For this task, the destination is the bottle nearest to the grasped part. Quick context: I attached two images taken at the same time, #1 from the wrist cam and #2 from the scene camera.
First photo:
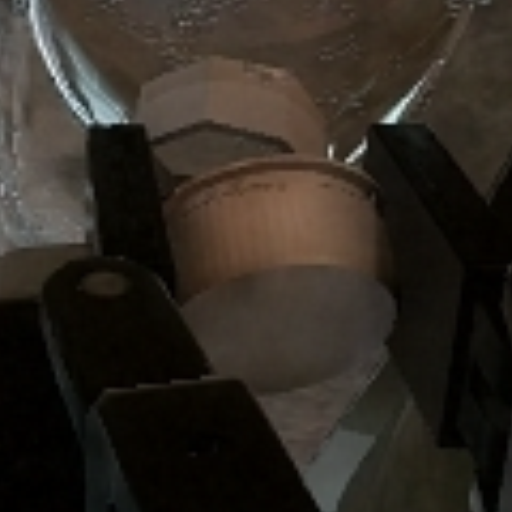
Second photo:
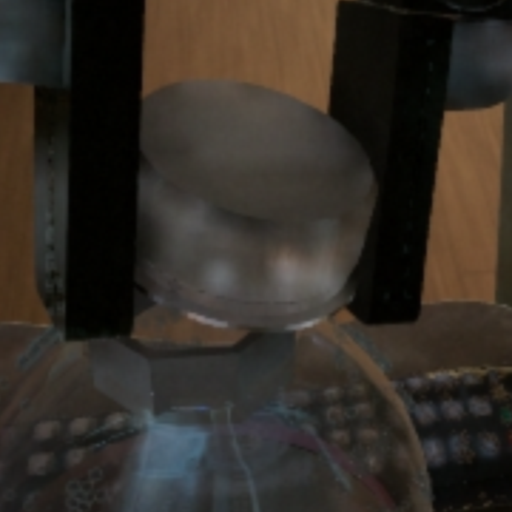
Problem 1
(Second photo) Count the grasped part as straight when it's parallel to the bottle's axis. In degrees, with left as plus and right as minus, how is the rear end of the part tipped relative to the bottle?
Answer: -15°

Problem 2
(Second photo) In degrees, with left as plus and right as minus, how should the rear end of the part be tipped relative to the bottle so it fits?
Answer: +15°

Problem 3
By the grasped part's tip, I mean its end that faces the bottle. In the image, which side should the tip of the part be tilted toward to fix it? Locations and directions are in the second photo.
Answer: Right

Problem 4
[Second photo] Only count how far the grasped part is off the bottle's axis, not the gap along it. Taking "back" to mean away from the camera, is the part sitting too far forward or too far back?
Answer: too far back

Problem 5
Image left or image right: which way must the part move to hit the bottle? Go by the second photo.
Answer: Image left

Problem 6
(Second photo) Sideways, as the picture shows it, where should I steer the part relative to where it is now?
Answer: Further left

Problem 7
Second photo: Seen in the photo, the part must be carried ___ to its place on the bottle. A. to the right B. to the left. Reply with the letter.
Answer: B
